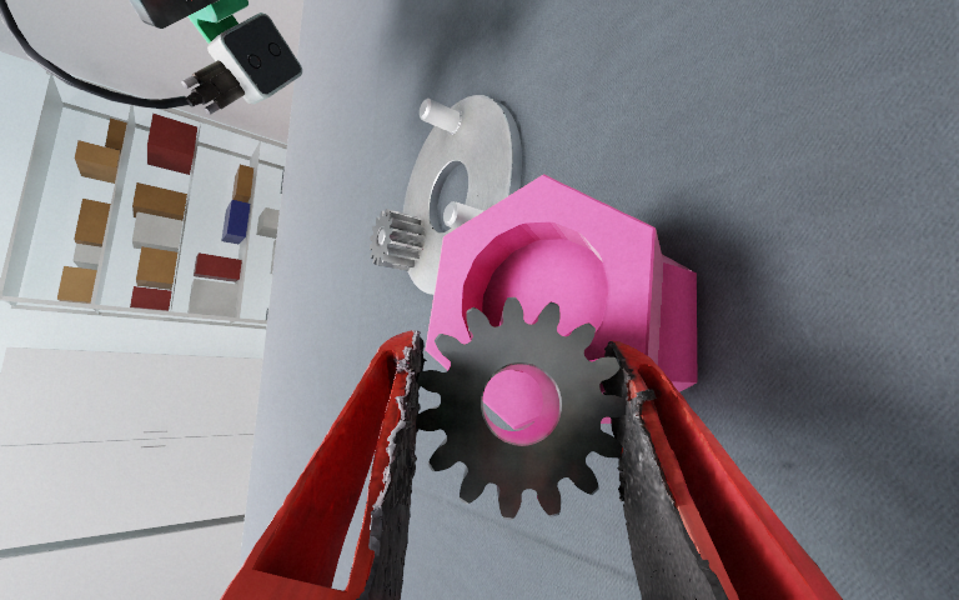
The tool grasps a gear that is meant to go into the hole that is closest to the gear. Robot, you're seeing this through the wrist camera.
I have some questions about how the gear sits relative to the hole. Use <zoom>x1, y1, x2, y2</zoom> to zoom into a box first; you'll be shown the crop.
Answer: <zoom>330, 50, 880, 600</zoom>
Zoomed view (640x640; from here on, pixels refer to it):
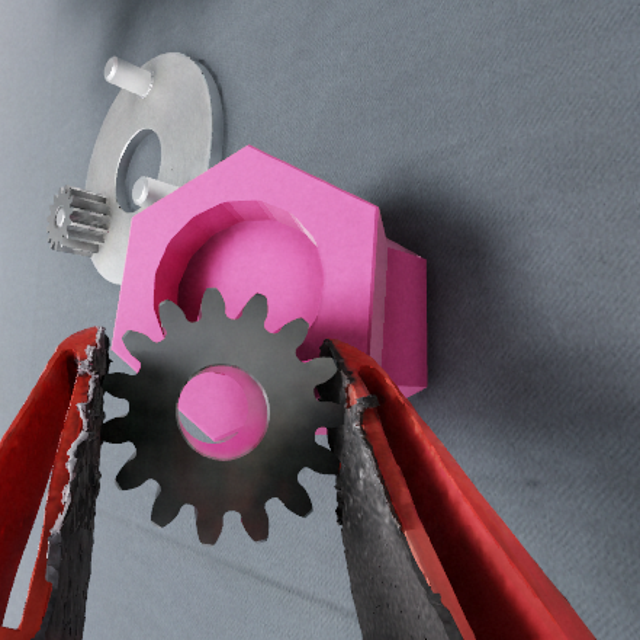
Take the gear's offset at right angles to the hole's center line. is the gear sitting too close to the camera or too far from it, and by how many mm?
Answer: too close to the camera, 14.0 mm
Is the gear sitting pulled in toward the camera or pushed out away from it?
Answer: Pulled in toward the camera, 14.0 mm.
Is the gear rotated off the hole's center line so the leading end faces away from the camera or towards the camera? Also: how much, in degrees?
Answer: 25° away
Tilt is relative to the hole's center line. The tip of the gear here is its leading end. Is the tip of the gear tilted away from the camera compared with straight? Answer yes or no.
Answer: yes
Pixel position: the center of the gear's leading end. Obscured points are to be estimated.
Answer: (212, 407)
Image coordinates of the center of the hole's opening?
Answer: (231, 284)
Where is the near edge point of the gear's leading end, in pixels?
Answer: (303, 452)
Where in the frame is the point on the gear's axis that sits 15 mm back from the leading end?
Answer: (217, 409)
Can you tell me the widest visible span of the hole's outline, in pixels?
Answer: 181
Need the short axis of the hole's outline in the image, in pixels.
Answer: 163
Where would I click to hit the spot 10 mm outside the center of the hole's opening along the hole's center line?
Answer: (217, 274)
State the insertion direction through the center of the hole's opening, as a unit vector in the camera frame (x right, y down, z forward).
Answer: [0.44, 0.23, 0.87]
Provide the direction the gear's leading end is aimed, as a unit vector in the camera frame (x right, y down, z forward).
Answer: [0.01, 0.20, 0.98]
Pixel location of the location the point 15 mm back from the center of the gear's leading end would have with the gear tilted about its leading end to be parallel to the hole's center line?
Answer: (183, 404)
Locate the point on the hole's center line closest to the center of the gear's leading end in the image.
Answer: (207, 267)
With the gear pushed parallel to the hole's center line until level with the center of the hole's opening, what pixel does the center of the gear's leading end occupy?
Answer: (237, 409)
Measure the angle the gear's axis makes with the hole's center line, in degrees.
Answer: 26
